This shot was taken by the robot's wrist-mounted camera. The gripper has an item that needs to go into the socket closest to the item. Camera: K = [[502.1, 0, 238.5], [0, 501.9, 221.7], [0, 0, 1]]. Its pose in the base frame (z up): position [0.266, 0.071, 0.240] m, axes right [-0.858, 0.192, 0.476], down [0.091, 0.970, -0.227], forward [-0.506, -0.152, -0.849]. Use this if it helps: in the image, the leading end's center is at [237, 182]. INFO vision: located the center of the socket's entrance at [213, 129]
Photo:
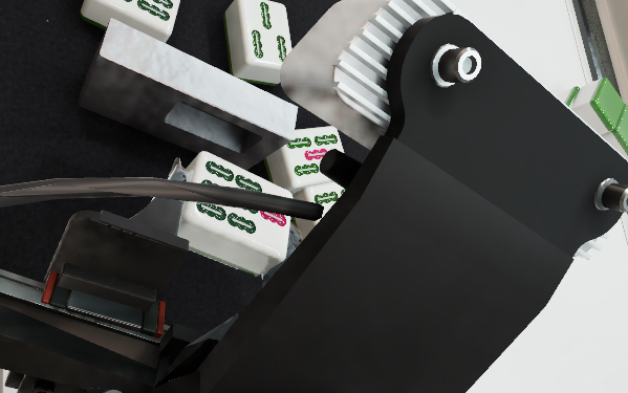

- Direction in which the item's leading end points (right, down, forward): [0.15, -0.84, 0.52]
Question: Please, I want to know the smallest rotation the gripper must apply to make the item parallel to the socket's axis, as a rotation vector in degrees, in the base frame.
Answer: [-10, 4, 5]
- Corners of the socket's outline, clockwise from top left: [179, 100], [264, 137], [242, 154], [161, 121]
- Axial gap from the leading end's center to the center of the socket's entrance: 37.0 mm
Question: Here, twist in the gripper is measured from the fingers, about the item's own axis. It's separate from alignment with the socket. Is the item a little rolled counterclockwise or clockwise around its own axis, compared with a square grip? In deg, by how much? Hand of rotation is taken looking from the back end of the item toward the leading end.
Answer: 1° counterclockwise
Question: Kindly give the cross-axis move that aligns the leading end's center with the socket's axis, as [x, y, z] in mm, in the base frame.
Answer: [4.4, -1.9, -29.7]
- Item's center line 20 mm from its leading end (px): [229, 222]
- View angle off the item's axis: 54°
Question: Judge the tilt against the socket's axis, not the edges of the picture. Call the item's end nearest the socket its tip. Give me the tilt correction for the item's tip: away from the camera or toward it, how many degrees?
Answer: Toward the camera, 12°
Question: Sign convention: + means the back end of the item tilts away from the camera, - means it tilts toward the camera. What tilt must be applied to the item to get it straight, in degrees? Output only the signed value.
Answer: +12
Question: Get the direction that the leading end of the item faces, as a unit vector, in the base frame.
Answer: [-0.47, -0.86, -0.18]
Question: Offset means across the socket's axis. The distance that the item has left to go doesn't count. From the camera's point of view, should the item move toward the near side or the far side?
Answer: Toward the far side.
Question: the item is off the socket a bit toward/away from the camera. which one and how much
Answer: toward, 25.7 mm
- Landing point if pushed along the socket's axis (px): [251, 107]
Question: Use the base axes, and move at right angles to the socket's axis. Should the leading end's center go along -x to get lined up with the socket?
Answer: No
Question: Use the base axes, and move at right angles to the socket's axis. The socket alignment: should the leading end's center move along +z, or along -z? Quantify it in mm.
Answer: 29.7 mm -z
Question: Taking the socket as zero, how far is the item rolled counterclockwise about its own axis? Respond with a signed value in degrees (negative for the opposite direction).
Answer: 0
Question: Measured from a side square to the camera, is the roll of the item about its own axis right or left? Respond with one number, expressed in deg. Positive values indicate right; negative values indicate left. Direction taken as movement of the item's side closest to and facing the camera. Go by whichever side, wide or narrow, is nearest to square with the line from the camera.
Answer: 23
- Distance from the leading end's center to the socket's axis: 30.1 mm
